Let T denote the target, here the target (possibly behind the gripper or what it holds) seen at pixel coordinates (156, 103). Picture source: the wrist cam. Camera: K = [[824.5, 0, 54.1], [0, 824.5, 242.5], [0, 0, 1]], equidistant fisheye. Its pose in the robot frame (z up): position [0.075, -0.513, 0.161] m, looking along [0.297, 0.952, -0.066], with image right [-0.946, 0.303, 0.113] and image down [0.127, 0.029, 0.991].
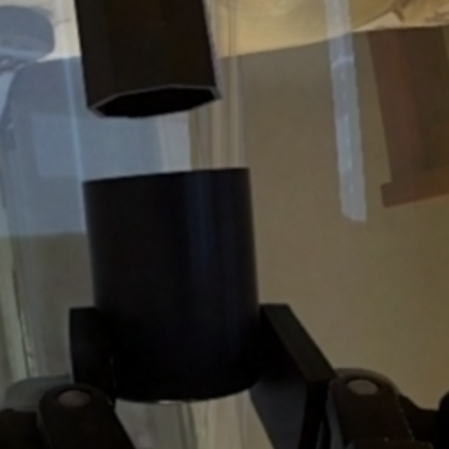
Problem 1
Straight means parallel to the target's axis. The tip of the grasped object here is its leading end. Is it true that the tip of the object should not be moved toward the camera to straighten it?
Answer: Yes

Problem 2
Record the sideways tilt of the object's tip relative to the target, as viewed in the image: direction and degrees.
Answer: Right, 2°

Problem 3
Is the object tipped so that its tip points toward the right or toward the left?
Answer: Its tip points toward the right.

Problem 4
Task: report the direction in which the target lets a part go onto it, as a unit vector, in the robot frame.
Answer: [0.00, 0.00, -1.00]

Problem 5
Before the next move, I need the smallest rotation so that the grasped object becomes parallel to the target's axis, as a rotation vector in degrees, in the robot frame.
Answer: [6, -3, 0]

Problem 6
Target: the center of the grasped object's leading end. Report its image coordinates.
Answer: (165, 174)

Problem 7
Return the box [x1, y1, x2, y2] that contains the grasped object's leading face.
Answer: [81, 166, 249, 181]

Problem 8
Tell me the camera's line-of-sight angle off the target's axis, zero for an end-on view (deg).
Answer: 77

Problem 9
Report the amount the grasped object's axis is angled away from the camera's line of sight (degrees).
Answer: 89

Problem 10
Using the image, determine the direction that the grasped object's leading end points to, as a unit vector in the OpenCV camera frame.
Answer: [-0.09, -1.00, -0.05]

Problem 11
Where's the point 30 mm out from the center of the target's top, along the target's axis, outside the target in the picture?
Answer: (174, 246)

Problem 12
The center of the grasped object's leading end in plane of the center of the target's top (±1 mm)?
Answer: No

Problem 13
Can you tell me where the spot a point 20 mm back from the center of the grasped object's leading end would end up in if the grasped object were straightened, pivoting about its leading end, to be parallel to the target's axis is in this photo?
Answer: (177, 272)

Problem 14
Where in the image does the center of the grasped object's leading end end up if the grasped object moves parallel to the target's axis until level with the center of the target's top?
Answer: (155, 102)
